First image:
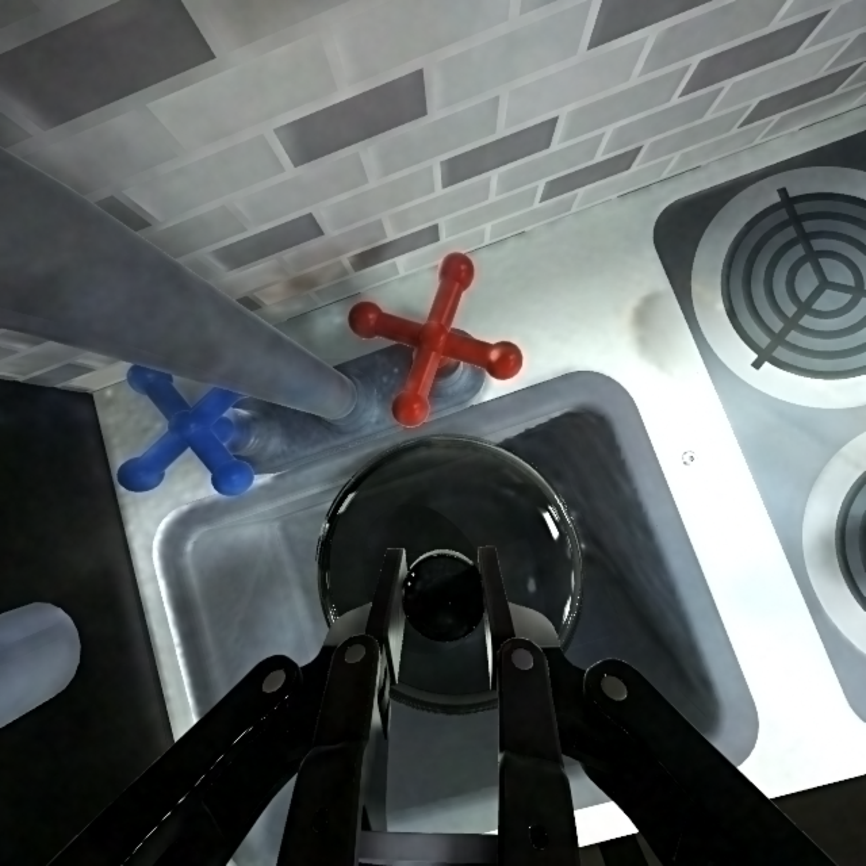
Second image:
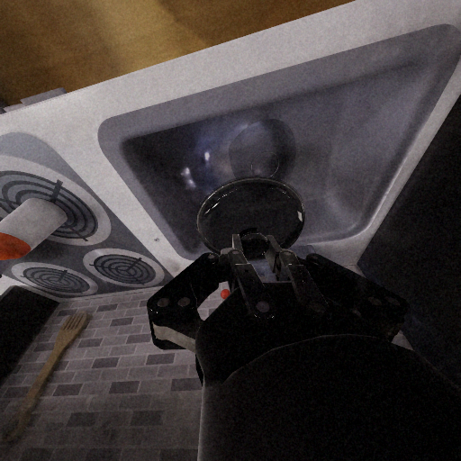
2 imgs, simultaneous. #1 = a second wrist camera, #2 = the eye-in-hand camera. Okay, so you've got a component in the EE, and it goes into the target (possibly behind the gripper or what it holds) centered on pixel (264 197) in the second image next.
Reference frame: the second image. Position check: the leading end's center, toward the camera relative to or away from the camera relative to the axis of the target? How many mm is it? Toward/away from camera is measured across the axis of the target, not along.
Away, 24 mm
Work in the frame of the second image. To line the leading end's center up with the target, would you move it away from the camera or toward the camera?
Toward
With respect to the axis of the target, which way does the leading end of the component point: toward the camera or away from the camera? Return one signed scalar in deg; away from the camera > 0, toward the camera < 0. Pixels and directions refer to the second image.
0
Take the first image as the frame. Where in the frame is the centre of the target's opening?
(426, 623)
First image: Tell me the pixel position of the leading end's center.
(447, 564)
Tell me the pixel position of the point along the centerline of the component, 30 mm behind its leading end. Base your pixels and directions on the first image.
(443, 591)
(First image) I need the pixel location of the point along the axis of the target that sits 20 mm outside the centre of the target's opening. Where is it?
(421, 647)
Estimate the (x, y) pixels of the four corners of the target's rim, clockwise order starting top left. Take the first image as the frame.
(174, 534), (596, 391), (727, 729), (255, 857)
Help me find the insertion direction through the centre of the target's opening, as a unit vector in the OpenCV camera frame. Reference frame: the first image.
[0.08, 0.07, 0.99]
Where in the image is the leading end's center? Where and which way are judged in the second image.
(249, 224)
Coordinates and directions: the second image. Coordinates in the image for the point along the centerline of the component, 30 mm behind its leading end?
(253, 244)
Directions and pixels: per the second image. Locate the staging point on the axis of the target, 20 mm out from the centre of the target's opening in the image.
(267, 209)
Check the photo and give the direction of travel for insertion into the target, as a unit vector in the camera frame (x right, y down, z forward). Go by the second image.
[-0.03, -0.71, 0.70]
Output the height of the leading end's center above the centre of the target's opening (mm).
9 mm
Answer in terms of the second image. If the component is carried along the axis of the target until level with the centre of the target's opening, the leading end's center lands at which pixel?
(248, 218)
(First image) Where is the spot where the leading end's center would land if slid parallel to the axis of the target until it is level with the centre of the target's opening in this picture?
(448, 558)
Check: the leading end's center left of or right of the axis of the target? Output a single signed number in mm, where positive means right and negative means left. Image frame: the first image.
5
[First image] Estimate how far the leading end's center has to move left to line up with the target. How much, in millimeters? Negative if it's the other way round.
5
